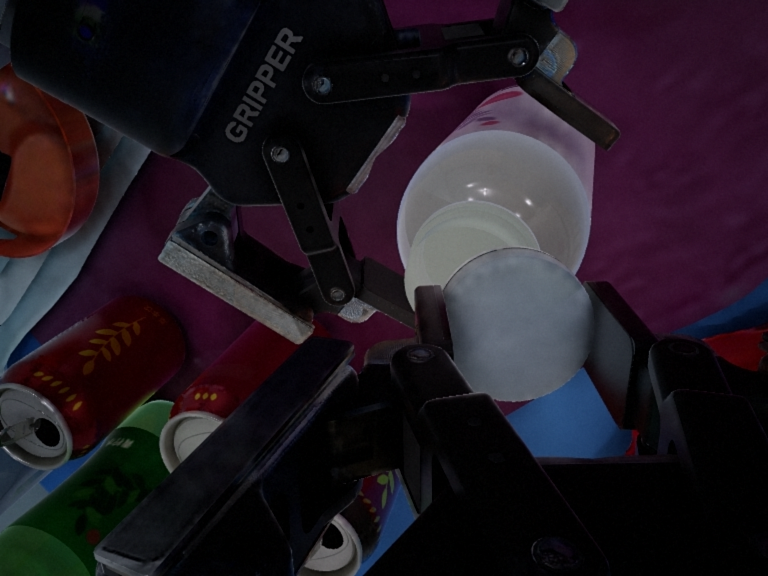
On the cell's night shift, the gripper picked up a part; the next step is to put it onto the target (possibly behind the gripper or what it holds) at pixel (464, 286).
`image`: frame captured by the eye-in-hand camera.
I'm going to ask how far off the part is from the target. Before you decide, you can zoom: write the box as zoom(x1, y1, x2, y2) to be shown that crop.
zoom(350, 180, 730, 560)
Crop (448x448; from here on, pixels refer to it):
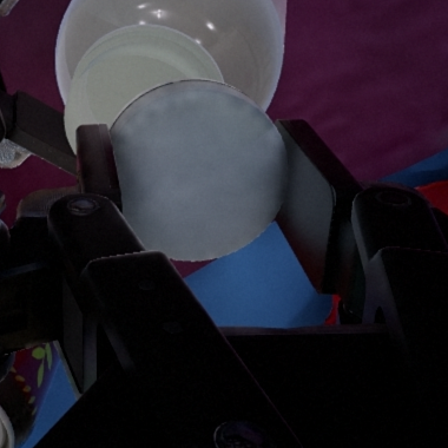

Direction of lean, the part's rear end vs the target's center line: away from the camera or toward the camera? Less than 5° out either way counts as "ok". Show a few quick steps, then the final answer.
Leading end at (188, 161)
10 mm back along its center line: (195, 178)
If it were straight, that would be at (183, 182)
The difference has a component of 7.3 px toward the camera
At about 4.14 px/mm, that's 7.3 / 4.14 = 1.8 mm
Its rear end leans asin(1.8 / 10) = 10° that way, so its leading end points away from the camera
So: toward

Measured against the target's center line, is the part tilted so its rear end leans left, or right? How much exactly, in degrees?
right, 12°
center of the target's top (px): (135, 125)
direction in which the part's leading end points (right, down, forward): [0.04, -0.30, 0.95]
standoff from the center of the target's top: 9.2 mm
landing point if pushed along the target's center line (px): (192, 144)
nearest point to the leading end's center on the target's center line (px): (128, 141)
